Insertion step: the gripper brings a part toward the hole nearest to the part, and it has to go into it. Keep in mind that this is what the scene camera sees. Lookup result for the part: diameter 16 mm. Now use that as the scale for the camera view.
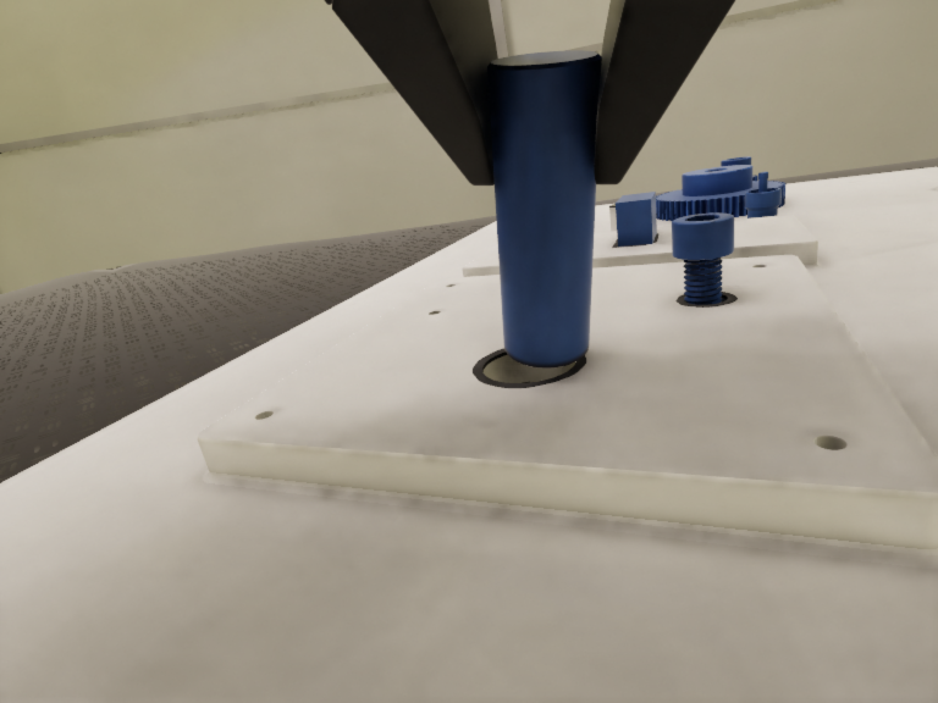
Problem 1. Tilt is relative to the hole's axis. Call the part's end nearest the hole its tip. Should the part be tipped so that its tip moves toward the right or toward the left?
Its tip should move toward the right.
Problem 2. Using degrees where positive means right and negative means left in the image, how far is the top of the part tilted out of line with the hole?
5°
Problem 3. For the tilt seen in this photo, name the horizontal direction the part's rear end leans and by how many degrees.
Right, 5°
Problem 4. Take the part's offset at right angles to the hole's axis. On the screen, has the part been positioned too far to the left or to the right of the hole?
It has been positioned too far to the right.
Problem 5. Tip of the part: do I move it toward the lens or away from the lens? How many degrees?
Toward the lens, 13°
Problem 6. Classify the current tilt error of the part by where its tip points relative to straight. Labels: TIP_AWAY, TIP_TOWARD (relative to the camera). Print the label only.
TIP_AWAY
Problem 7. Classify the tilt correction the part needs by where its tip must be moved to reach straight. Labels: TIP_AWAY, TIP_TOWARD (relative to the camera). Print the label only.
TIP_TOWARD
